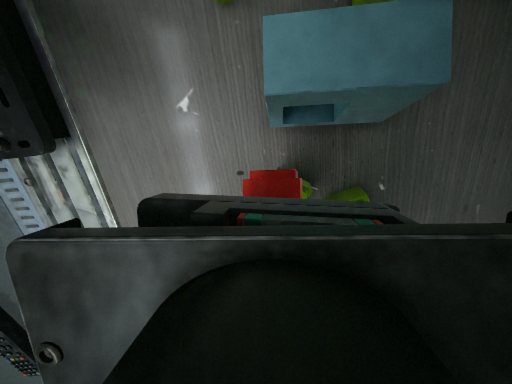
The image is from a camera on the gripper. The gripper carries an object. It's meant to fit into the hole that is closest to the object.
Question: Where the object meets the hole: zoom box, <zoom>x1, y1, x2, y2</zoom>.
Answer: <zoom>80, 30, 370, 320</zoom>
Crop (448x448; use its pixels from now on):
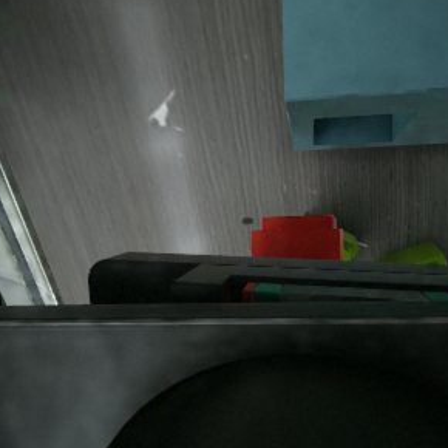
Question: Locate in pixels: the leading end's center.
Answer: [300, 217]
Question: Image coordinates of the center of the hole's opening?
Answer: [357, 131]
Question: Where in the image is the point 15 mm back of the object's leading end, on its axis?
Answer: [301, 254]
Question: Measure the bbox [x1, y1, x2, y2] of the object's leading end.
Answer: [259, 213, 336, 219]
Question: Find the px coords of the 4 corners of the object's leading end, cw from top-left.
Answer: [259, 217], [332, 213], [336, 217], [276, 219]
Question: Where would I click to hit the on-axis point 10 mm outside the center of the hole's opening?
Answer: [358, 157]
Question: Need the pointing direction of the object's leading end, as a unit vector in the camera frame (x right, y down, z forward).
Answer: [-0.03, -1.00, -0.05]
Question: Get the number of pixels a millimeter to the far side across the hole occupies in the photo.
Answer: 0.8
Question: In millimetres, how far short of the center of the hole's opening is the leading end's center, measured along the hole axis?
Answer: 32.7 mm
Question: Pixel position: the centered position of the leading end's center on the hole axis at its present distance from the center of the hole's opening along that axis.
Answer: [358, 215]
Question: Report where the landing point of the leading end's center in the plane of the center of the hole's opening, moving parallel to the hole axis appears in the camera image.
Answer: [299, 134]
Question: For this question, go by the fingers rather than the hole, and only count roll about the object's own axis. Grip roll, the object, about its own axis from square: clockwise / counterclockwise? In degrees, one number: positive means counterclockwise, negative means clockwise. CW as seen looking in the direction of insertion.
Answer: 9.1
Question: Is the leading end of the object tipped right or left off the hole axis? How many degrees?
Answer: left, 0.5 degrees
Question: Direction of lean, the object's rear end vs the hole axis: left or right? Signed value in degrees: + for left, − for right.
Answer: -0.5
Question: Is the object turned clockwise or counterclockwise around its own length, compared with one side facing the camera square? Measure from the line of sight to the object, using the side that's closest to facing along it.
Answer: counterclockwise
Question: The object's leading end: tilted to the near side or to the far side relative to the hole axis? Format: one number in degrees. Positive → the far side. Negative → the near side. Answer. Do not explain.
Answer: 0.2
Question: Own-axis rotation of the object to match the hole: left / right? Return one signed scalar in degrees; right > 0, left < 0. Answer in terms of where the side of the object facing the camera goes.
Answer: 7.6
